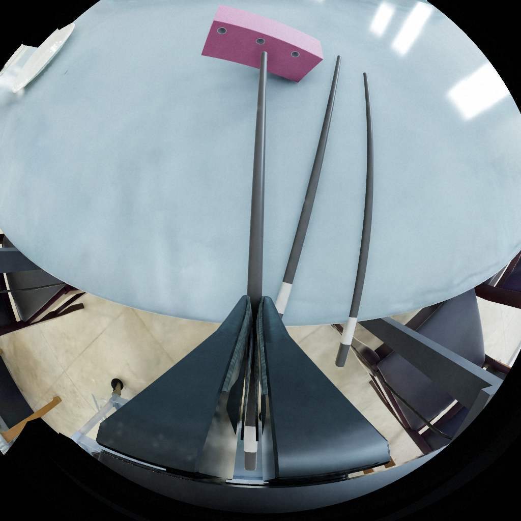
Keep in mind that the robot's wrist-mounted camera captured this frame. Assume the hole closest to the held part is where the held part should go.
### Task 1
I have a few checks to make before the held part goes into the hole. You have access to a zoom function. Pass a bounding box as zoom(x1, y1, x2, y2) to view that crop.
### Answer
zoom(230, 10, 330, 110)
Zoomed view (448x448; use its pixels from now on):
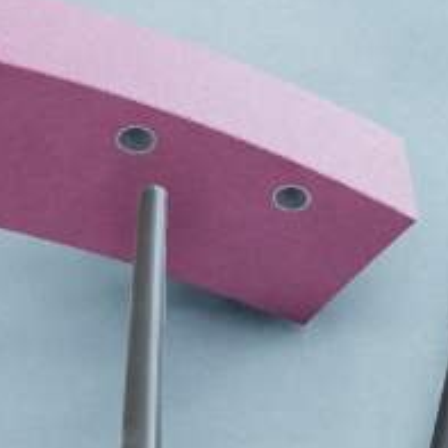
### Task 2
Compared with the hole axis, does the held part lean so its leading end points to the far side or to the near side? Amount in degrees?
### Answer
4 degrees to the far side
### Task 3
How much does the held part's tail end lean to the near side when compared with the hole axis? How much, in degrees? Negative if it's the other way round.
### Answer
4
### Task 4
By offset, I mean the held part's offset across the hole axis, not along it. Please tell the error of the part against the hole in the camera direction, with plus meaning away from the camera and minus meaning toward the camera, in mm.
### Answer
+2.6 mm
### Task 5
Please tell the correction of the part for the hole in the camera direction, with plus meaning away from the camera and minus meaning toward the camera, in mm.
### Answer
-2.6 mm
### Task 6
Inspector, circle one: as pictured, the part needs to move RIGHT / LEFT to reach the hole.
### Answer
Left
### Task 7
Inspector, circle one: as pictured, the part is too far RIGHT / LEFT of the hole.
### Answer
Right
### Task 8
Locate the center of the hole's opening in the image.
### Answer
(136, 140)
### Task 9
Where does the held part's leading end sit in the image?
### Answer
(152, 191)
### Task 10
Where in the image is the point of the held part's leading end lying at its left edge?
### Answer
(138, 191)
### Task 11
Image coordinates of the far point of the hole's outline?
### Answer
(135, 152)
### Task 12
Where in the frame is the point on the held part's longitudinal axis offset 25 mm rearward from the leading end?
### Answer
(148, 280)
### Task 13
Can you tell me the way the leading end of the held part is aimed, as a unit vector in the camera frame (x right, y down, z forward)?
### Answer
[0.03, -1.00, 0.03]
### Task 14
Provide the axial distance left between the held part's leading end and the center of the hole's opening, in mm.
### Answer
11.9
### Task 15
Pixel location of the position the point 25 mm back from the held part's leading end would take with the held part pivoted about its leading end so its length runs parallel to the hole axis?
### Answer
(148, 289)
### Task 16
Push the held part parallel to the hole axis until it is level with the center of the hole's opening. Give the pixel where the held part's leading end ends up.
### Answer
(154, 152)
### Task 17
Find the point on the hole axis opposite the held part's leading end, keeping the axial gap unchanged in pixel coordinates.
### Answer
(133, 179)
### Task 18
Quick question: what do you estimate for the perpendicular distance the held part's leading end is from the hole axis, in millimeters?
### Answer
4.0
